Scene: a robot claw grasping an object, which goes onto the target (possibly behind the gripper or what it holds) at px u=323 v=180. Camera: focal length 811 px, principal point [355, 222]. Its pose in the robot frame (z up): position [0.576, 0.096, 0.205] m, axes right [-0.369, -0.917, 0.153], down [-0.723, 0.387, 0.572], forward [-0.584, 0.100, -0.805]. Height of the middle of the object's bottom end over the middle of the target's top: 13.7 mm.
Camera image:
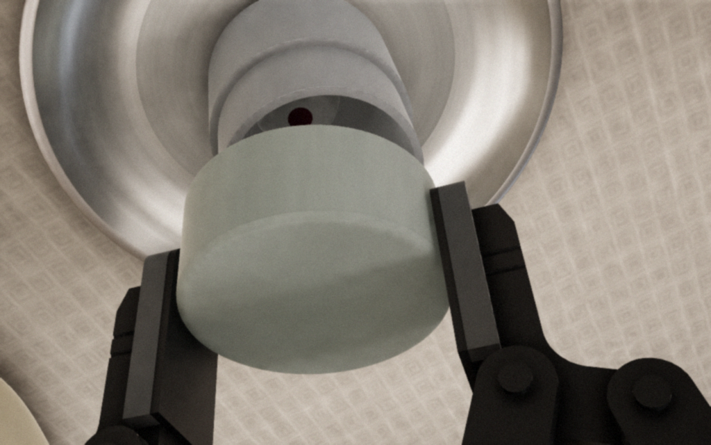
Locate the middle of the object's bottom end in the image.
[312, 217]
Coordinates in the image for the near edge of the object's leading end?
[287, 125]
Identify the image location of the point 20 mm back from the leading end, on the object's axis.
[316, 297]
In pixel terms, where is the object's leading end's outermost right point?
[438, 202]
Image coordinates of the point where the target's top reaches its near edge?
[304, 88]
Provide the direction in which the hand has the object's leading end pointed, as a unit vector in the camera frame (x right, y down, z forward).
[-0.07, -0.76, 0.64]
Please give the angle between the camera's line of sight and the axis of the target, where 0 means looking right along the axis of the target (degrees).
33°
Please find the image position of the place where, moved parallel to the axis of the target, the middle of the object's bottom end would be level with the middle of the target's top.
[305, 181]
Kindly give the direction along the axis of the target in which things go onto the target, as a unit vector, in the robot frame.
[0.00, 0.00, -1.00]
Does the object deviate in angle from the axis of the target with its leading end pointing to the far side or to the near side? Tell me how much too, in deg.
near side, 14°
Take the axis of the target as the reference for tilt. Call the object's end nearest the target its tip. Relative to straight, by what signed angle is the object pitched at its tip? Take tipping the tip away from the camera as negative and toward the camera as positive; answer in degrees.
+14°
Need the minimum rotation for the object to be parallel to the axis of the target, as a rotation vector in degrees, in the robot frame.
[10, 12, 0]
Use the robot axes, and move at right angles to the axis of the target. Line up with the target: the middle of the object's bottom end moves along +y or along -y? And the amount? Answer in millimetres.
-y, 4 mm
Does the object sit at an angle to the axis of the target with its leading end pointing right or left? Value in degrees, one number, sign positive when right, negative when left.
+7
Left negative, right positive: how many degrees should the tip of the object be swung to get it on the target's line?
-7°
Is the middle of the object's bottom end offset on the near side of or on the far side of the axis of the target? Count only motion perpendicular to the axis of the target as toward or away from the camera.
near side
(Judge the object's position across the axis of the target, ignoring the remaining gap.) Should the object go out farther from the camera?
Yes
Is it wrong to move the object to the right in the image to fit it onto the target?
No
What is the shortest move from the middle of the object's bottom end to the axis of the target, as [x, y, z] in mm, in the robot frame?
[-1.7, -3.5, 0.0]
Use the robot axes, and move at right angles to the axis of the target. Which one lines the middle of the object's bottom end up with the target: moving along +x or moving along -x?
-x
